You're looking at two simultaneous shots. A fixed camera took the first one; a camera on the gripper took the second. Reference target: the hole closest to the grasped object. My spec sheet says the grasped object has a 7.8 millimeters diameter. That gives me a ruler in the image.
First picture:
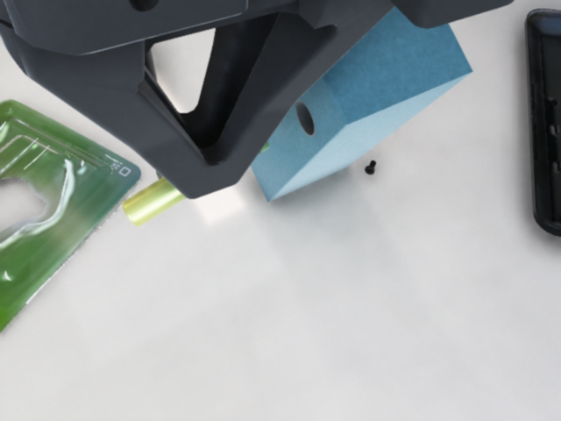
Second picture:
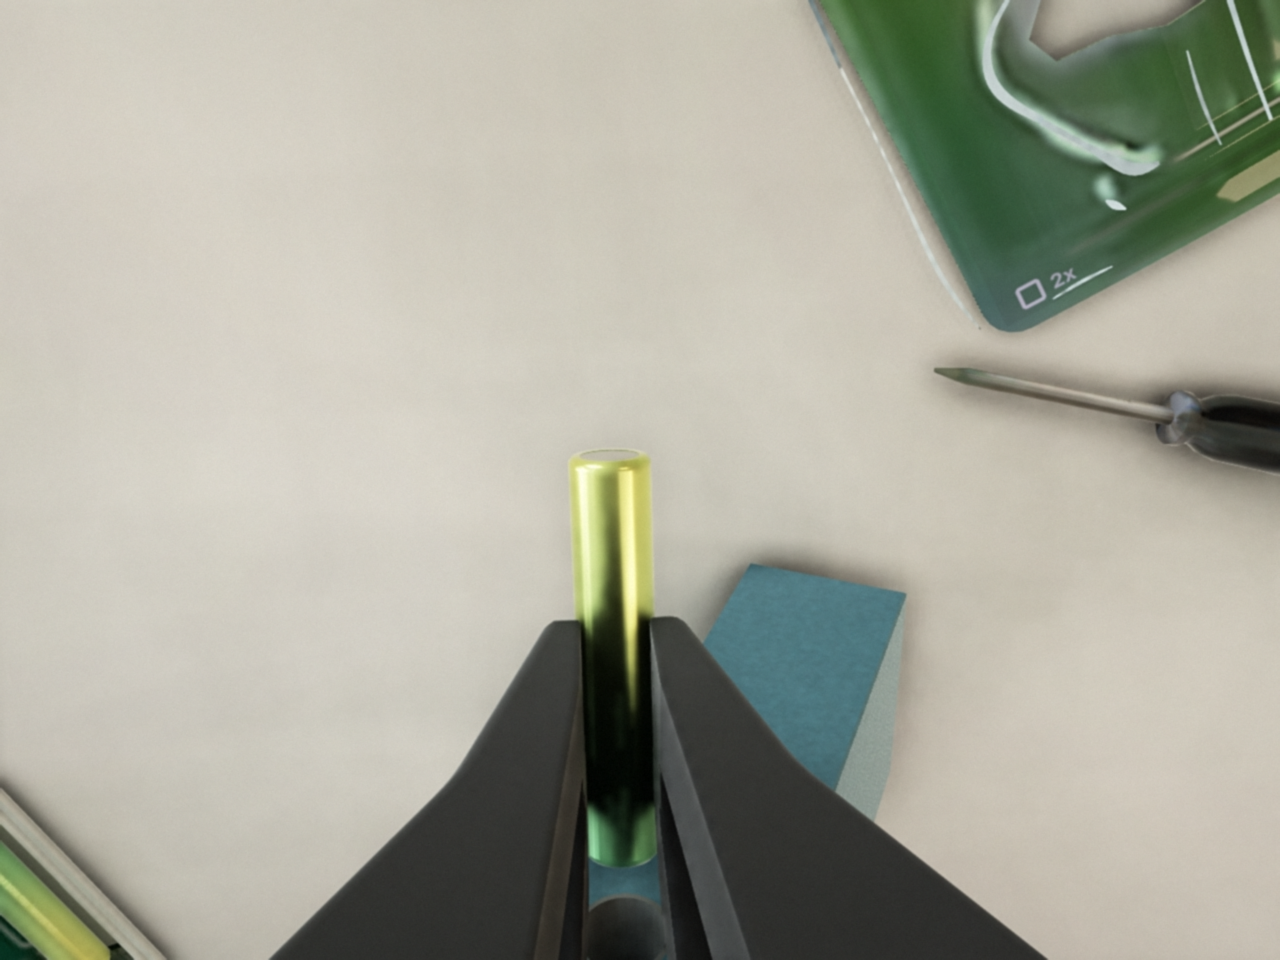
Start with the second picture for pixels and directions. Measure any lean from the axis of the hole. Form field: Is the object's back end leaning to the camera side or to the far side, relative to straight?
The back end leans 16° to the far side.

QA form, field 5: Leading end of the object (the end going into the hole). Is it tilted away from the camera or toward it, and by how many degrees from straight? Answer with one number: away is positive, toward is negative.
-16°

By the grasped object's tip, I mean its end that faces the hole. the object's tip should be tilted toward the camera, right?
no
